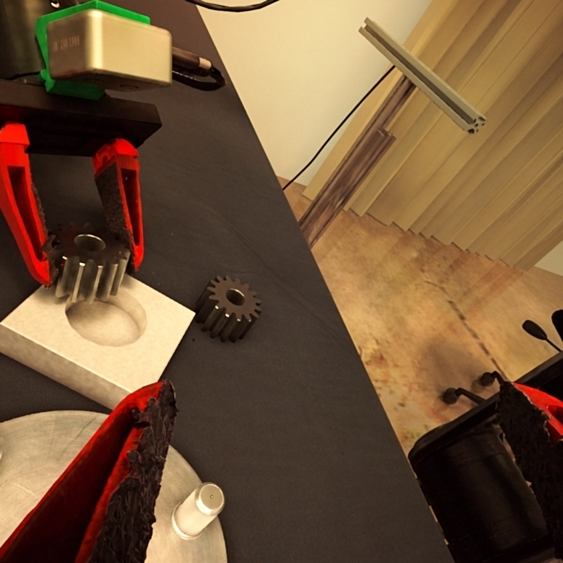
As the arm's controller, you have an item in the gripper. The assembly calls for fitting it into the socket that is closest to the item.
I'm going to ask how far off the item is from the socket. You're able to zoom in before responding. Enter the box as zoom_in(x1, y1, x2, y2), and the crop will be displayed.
zoom_in(0, 200, 210, 410)
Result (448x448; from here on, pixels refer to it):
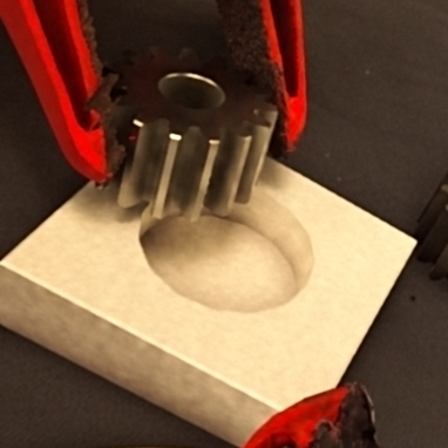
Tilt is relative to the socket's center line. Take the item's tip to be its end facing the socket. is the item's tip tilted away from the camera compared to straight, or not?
no
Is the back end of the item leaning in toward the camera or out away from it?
away
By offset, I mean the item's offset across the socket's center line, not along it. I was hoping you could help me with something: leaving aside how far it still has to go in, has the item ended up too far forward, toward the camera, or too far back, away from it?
back
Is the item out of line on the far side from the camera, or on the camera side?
On the far side from the camera, 12.6 mm.
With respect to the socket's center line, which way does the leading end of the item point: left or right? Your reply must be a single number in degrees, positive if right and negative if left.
6
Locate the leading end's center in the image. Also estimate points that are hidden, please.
[173, 170]
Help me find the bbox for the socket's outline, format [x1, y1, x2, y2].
[139, 180, 314, 312]
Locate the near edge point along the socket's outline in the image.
[206, 307]
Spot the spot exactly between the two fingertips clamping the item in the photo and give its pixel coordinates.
[189, 151]
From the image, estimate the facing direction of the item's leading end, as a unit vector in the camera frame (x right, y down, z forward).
[-0.40, 0.78, 0.48]
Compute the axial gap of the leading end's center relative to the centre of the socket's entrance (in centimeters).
0.57 cm
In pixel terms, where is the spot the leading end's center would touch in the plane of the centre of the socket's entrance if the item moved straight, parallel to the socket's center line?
[167, 184]
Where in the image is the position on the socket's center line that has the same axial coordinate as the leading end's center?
[236, 229]
